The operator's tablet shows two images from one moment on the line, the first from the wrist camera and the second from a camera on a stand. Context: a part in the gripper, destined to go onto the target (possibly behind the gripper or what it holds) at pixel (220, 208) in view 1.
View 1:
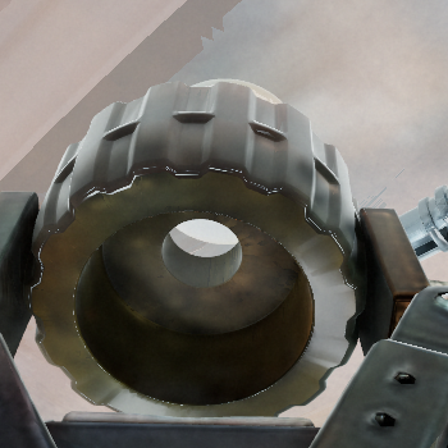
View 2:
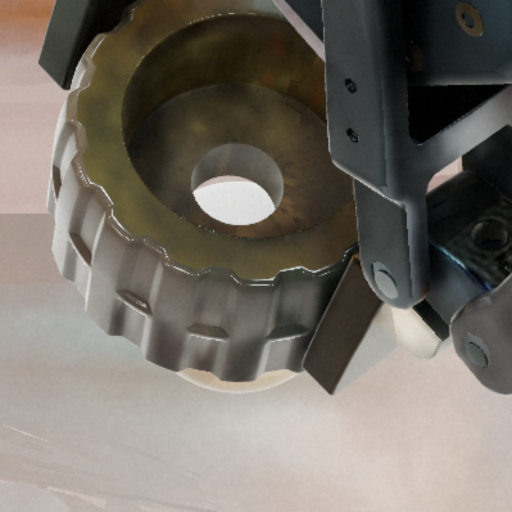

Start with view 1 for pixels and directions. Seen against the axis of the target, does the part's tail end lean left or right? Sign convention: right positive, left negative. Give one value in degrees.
+1
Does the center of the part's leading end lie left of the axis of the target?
yes
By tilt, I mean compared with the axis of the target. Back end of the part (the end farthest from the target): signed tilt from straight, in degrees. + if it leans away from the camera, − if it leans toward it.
-6°
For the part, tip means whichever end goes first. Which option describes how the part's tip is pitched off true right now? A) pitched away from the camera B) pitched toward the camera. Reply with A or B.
A
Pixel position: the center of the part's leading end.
(205, 222)
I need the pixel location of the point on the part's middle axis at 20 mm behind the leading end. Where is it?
(199, 277)
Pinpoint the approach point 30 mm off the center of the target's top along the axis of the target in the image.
(208, 304)
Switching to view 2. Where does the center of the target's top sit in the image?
(239, 243)
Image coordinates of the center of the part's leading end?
(230, 218)
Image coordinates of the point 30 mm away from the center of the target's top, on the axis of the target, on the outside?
(240, 165)
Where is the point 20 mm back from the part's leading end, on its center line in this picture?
(242, 159)
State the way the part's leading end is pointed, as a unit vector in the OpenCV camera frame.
[-0.13, 0.46, 0.88]
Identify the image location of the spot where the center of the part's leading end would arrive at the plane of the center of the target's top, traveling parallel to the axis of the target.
(230, 232)
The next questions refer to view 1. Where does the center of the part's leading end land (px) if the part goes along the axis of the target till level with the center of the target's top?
(208, 206)
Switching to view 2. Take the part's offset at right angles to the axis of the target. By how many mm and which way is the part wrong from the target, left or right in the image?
1.5 mm left
